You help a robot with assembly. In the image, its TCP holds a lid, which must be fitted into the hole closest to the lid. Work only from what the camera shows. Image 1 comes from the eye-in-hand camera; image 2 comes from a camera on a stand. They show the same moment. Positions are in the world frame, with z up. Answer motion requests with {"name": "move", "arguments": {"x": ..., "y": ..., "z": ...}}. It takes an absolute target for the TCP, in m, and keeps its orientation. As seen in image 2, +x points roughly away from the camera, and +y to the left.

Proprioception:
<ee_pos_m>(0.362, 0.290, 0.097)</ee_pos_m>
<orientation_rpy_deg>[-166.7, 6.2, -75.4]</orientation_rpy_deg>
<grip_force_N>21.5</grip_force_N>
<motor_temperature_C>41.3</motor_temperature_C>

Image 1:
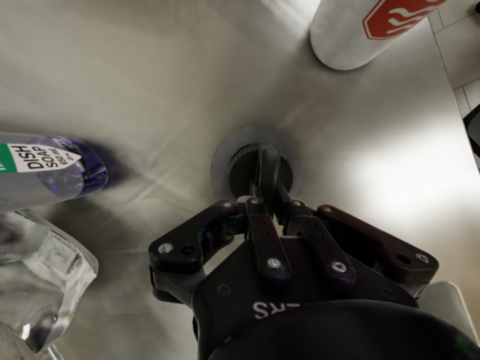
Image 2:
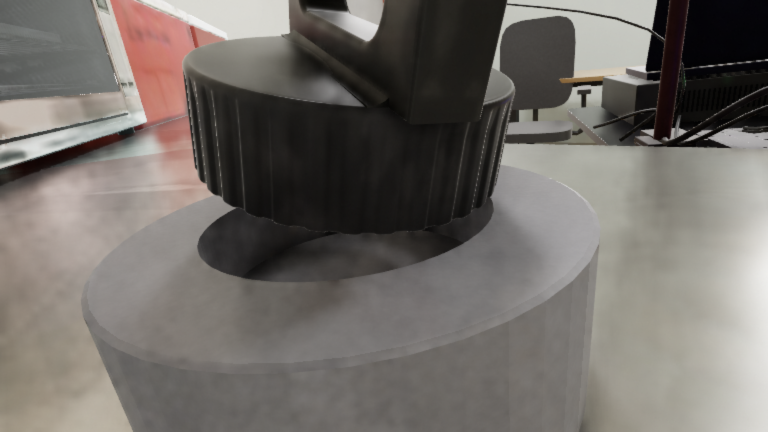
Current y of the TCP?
0.290

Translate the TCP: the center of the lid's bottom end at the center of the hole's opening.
{"name": "move", "arguments": {"x": 0.361, "y": 0.293, "z": 0.084}}

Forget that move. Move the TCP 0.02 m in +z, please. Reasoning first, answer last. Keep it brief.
Now at (0.362, 0.290, 0.097)
Move by (0.000, 0.000, 0.020)
x: 0.362 + 0.000 = 0.362
y: 0.290 + 0.000 = 0.290
z: 0.097 + 0.020 = 0.117
So: {"name": "move", "arguments": {"x": 0.362, "y": 0.290, "z": 0.117}}
